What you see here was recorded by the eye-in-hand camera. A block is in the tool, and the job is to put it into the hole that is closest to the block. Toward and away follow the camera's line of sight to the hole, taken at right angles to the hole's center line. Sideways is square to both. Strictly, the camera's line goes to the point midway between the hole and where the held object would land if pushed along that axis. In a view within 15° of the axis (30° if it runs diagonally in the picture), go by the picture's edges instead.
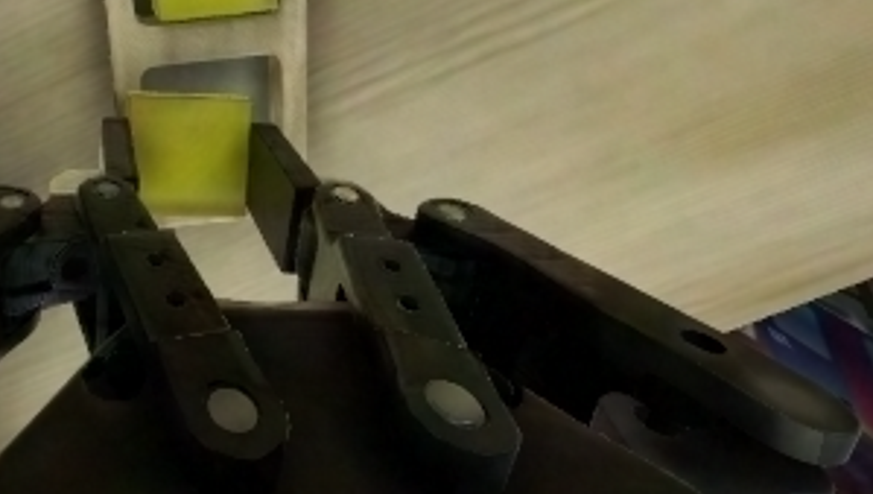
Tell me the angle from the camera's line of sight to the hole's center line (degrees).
25°
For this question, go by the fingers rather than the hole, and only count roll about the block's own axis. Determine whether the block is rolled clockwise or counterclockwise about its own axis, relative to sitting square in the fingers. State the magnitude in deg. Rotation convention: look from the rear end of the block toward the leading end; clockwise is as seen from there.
0°
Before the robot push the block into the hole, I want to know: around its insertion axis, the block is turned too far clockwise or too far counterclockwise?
Too far clockwise
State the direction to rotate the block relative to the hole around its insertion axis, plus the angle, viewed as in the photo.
counterclockwise, 9°
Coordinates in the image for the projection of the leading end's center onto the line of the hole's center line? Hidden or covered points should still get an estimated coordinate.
(217, 133)
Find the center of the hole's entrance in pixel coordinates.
(213, 126)
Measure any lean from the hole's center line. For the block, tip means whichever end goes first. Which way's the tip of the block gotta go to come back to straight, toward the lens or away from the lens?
Toward
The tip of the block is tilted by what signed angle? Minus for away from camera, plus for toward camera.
-13°
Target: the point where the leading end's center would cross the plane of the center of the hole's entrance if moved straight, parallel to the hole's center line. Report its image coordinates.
(178, 143)
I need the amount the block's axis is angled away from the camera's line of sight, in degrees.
14°
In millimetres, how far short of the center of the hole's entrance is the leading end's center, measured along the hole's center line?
5.0 mm
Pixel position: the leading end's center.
(181, 150)
